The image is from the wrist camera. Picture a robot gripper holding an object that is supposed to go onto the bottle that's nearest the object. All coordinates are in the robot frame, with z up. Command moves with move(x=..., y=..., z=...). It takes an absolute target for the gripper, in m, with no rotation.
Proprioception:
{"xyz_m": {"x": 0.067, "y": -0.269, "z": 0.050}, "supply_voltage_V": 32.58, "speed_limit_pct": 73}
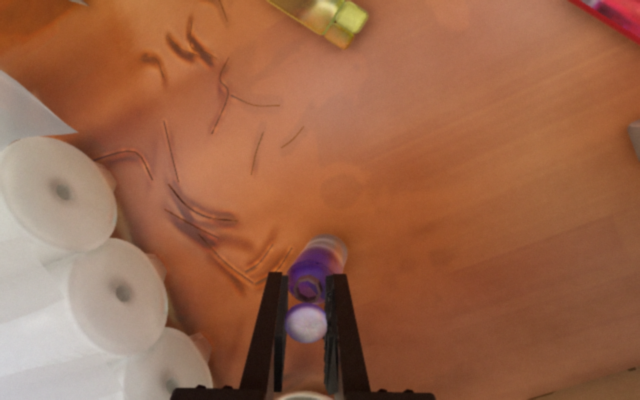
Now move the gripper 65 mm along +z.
move(x=0.067, y=-0.269, z=0.115)
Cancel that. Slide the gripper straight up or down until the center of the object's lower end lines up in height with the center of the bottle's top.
move(x=0.067, y=-0.269, z=0.031)
